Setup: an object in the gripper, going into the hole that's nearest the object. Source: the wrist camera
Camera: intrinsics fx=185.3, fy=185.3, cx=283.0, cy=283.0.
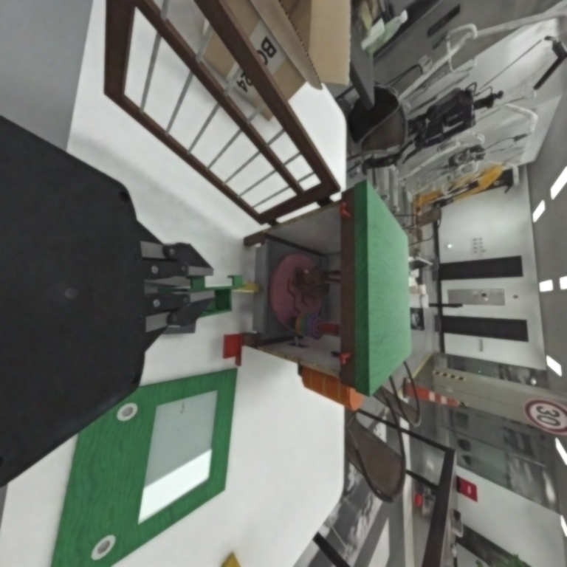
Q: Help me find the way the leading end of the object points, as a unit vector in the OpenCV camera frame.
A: [-0.83, 0.01, 0.55]
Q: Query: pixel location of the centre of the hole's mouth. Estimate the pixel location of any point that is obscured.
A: (152, 299)
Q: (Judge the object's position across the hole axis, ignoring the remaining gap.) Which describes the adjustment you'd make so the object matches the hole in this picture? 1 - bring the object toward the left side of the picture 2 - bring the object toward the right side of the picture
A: 1
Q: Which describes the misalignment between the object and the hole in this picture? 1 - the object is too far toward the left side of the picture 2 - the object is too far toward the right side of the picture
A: 2
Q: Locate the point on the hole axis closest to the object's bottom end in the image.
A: (158, 299)
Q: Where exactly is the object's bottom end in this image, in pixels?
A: (190, 300)
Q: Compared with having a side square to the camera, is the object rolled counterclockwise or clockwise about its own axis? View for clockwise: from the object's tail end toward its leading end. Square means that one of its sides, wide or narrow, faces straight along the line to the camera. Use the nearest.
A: counterclockwise
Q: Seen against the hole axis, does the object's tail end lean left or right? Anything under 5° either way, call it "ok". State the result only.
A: right
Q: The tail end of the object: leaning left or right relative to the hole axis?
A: right
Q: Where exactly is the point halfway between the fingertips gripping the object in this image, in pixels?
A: (198, 283)
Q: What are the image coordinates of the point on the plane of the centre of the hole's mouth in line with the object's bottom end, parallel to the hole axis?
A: (182, 299)
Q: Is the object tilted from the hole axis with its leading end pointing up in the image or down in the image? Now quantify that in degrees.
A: 1.2° up
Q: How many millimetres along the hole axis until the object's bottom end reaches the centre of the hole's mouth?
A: Unclear from nearly end-on: probably 10 to 36 mm. A look from the side would help.
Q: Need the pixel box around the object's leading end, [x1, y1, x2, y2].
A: [157, 284, 216, 320]
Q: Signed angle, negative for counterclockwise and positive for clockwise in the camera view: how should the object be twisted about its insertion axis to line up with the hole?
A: 11.3°
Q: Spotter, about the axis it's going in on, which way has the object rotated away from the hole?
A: Counterclockwise
